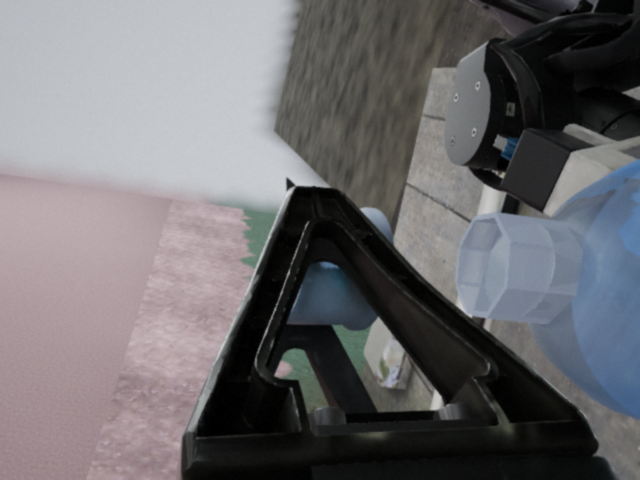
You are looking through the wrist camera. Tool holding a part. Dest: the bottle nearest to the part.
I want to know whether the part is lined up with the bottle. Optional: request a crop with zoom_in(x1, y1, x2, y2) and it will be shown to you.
zoom_in(260, 140, 540, 420)
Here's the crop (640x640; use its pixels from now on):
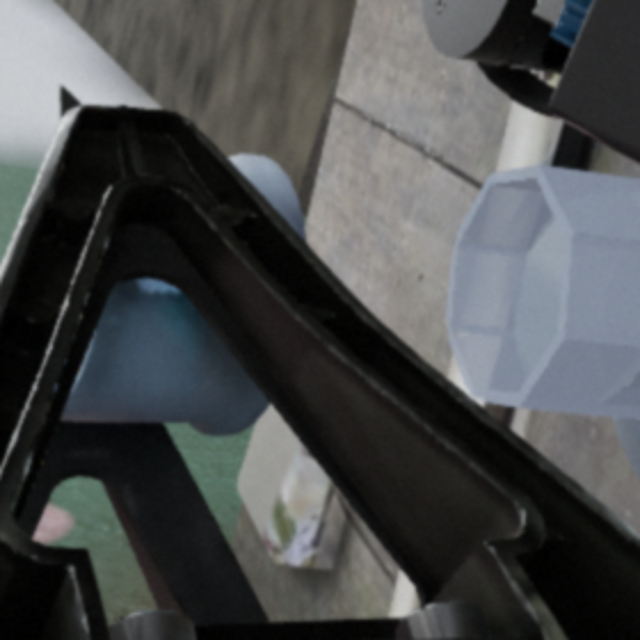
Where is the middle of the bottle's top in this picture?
(503, 284)
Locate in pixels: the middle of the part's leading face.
(234, 294)
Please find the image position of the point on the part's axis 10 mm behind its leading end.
(155, 284)
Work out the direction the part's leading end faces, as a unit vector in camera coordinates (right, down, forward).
[0.93, 0.13, 0.36]
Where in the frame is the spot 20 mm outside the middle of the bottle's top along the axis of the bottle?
(337, 261)
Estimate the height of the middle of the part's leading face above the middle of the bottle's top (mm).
27.3 mm
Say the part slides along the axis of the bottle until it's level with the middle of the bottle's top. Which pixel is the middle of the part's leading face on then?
(448, 322)
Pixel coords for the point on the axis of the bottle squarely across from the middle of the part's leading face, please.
(274, 252)
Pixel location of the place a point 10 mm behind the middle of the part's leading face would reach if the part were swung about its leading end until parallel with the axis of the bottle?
(152, 284)
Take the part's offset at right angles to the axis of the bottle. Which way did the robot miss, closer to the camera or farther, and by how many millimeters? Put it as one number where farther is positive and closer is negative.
+12.1 mm
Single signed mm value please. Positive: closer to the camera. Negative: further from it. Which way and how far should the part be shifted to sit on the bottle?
12.1
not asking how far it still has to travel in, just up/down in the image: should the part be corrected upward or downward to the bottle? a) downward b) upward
b
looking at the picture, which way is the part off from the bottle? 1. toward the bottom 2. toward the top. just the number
1
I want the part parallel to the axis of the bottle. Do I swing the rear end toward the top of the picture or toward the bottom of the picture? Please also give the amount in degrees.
0°
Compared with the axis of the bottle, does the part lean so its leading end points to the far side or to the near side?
far side
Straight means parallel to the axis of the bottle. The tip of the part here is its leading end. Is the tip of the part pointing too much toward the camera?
No
